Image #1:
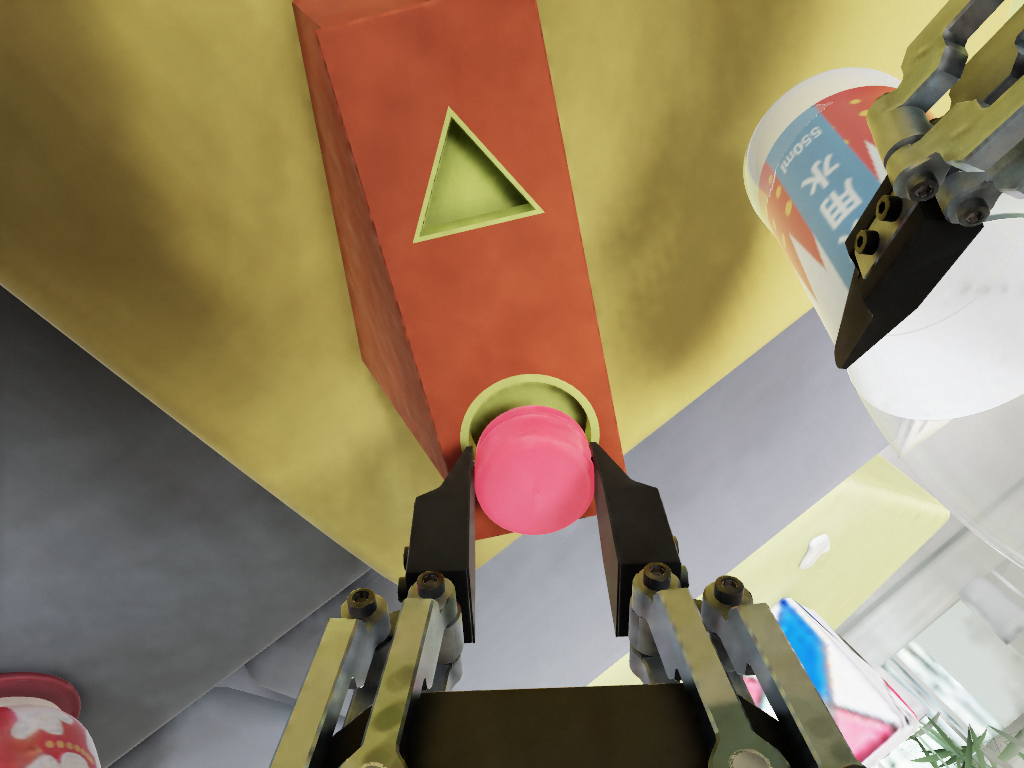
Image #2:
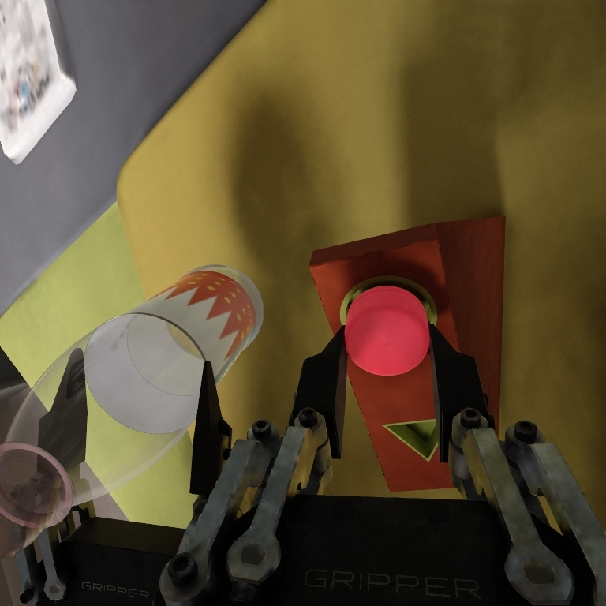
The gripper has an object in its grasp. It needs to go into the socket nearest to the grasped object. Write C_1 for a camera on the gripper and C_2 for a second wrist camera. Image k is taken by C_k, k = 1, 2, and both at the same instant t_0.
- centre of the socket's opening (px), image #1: (530, 438)
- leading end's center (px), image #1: (532, 453)
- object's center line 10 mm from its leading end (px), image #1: (534, 473)
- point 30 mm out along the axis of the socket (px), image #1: (536, 493)
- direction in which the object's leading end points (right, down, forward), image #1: [-0.03, -0.46, 0.89]
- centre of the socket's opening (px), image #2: (387, 317)
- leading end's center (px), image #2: (386, 320)
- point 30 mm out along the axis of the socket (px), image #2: (386, 363)
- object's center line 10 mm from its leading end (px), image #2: (386, 333)
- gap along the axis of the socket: 5.3 mm
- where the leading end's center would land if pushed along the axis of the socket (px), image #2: (386, 312)
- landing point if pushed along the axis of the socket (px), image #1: (531, 444)
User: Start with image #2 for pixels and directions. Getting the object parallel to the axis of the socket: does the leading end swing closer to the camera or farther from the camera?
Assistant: closer
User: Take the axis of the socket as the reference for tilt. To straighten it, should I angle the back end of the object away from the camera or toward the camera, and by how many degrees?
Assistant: Away from the camera, 4 degrees
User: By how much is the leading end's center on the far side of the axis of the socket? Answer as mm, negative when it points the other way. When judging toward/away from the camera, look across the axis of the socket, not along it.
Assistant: -2.2
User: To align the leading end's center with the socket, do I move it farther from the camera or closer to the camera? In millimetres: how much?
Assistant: 2.2 mm farther
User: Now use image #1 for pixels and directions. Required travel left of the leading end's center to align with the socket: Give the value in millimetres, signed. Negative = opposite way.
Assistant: 0.2
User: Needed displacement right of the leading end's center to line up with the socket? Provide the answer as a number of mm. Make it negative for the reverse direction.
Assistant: -0.2
